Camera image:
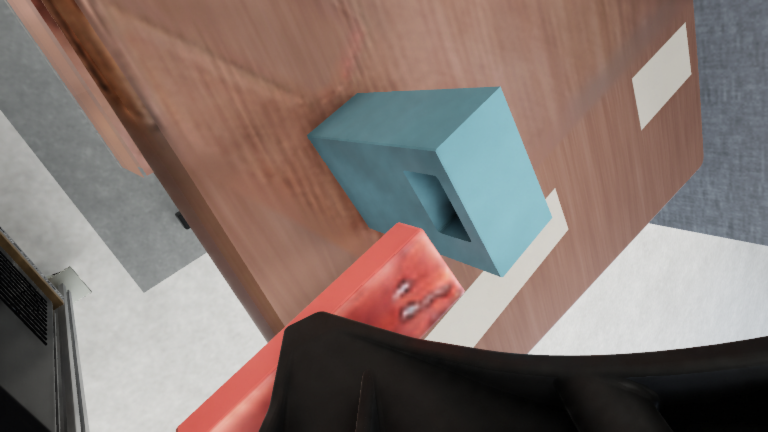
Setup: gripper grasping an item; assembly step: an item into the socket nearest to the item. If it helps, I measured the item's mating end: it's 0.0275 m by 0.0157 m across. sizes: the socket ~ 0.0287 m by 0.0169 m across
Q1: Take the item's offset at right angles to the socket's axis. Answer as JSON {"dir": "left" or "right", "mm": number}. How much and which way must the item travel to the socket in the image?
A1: {"dir": "left", "mm": 9.6}
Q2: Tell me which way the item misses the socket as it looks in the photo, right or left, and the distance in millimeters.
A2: Right, 9.6 millimeters
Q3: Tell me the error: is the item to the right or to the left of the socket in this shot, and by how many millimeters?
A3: To the right, 9.6 millimeters
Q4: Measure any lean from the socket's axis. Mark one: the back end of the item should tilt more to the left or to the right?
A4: right
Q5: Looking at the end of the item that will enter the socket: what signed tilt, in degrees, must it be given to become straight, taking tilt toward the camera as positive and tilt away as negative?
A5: -3°
